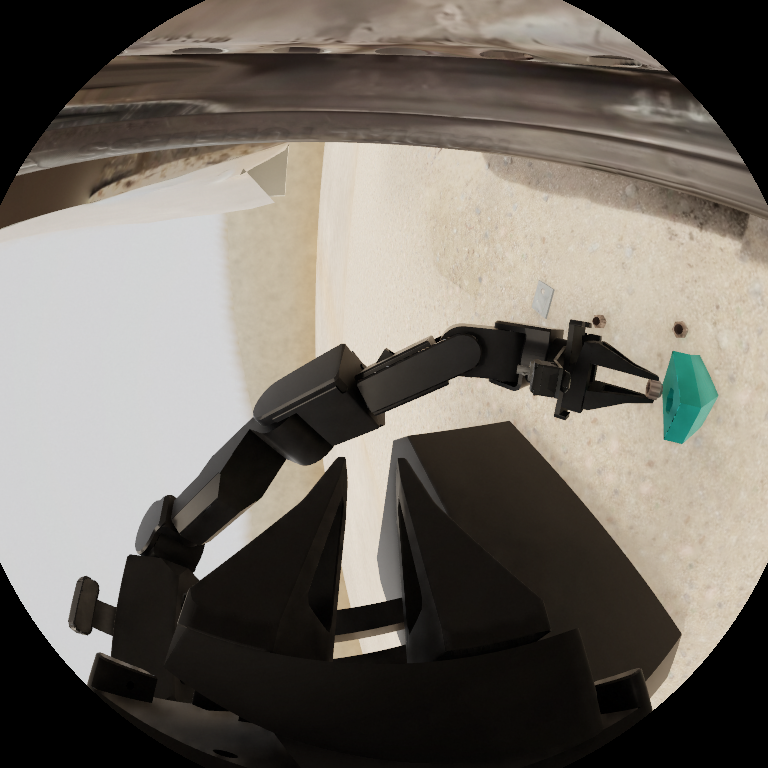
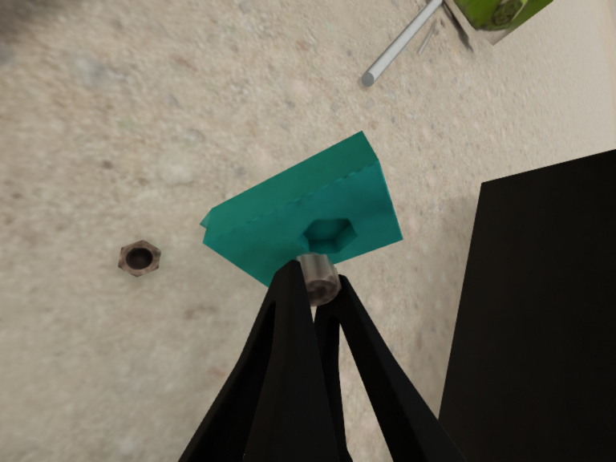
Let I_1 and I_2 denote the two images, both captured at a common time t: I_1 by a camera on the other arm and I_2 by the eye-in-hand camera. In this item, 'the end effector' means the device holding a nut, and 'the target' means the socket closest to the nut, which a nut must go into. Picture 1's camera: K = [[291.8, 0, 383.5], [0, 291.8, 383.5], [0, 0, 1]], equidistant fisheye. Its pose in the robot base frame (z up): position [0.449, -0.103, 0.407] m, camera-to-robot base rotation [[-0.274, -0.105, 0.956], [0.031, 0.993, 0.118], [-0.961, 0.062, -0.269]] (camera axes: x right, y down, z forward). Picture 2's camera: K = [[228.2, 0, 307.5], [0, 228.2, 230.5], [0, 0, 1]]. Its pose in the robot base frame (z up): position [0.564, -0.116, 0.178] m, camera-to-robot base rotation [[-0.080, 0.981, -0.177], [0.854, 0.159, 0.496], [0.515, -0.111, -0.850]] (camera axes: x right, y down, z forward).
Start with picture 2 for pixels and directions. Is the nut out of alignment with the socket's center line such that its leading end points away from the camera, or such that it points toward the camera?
away
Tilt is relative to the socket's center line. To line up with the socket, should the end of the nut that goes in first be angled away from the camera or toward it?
toward
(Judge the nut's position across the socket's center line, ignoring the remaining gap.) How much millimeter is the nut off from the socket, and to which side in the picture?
9.6 mm to the left
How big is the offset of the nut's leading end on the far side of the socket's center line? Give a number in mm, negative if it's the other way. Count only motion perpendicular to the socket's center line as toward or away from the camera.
1.4
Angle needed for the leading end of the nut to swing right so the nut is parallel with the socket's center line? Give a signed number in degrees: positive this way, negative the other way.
2.2
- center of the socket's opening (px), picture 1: (669, 400)
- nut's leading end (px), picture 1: (660, 390)
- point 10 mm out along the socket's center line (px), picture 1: (661, 398)
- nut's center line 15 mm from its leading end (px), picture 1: (648, 387)
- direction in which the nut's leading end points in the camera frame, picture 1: [0.80, 0.19, -0.56]
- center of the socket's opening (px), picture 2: (327, 237)
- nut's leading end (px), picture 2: (309, 262)
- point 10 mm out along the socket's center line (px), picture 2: (330, 255)
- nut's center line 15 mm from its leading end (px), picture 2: (314, 293)
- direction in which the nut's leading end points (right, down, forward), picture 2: [-0.12, -0.67, 0.73]
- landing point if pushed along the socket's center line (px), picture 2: (306, 243)
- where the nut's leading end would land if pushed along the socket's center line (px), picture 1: (669, 392)
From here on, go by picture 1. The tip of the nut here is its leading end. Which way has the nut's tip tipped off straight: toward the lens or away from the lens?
Away from the lens, by 5.3°.
